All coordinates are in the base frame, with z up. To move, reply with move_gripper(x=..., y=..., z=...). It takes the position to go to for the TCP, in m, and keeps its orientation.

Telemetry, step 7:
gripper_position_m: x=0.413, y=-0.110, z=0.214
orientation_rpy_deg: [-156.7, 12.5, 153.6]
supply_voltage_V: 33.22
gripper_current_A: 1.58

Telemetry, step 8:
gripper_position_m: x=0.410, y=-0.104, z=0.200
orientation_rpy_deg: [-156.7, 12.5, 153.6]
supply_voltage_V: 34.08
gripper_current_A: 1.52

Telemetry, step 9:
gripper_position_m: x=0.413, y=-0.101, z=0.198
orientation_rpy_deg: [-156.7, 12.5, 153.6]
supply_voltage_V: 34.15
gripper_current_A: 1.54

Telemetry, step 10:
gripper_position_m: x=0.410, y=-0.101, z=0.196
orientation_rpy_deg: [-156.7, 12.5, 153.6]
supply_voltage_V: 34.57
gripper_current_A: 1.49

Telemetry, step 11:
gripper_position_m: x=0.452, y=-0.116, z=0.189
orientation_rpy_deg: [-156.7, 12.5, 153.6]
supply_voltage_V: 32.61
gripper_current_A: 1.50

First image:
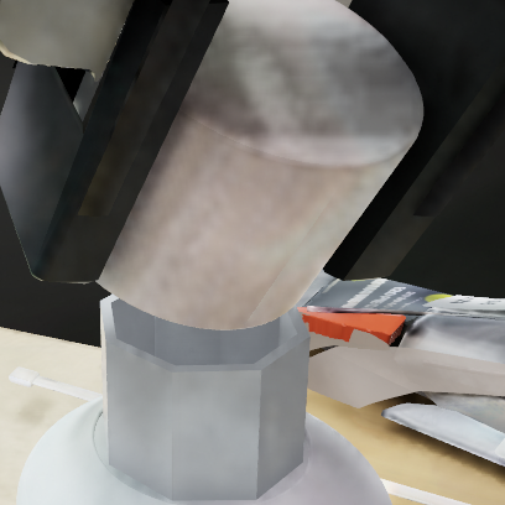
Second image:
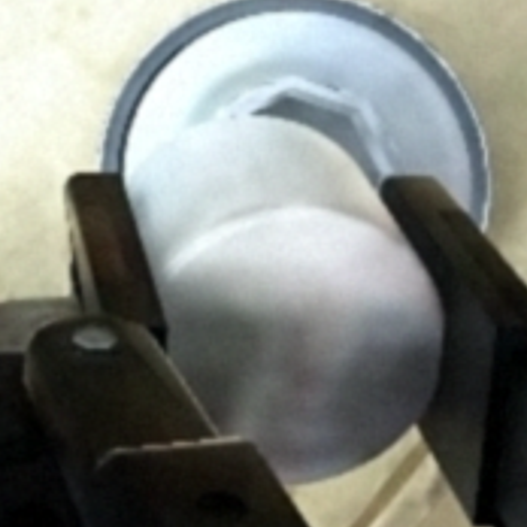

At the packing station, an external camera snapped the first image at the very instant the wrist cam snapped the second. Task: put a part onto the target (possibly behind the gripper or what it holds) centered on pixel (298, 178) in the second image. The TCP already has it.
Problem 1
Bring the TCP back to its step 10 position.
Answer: move_gripper(x=0.410, y=-0.101, z=0.196)
